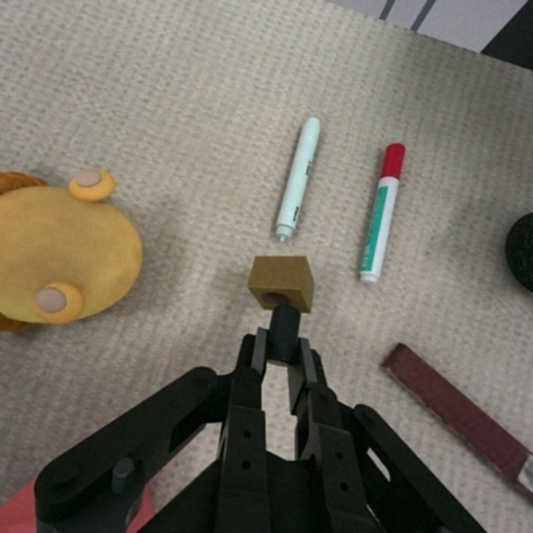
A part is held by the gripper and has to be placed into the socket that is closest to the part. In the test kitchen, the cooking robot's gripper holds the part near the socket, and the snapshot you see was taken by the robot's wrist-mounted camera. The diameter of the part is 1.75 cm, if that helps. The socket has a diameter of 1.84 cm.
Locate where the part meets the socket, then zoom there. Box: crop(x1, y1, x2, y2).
crop(240, 280, 340, 380)
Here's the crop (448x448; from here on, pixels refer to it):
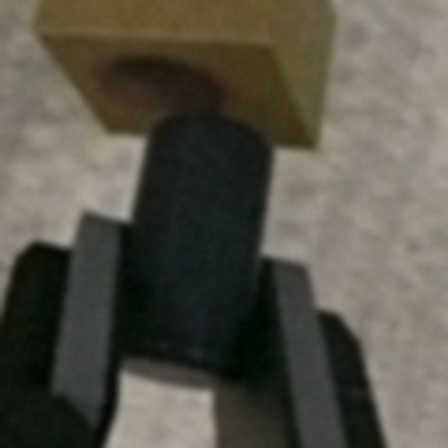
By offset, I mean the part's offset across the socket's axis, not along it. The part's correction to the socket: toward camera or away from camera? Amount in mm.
Away from camera, 5.3 mm.
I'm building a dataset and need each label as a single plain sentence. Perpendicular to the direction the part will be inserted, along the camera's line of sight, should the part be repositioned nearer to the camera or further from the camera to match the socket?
It should be repositioned further from the camera.
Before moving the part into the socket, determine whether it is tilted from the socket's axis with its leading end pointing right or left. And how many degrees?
Left, 1 deg
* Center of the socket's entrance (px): [163, 87]
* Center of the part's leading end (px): [212, 135]
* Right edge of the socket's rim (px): [227, 100]
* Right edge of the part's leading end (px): [276, 148]
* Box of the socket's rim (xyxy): [100, 56, 227, 115]
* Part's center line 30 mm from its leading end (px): [173, 361]
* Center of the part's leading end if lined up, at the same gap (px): [152, 137]
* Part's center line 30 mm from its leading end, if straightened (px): [170, 360]
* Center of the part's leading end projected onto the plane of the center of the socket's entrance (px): [221, 83]
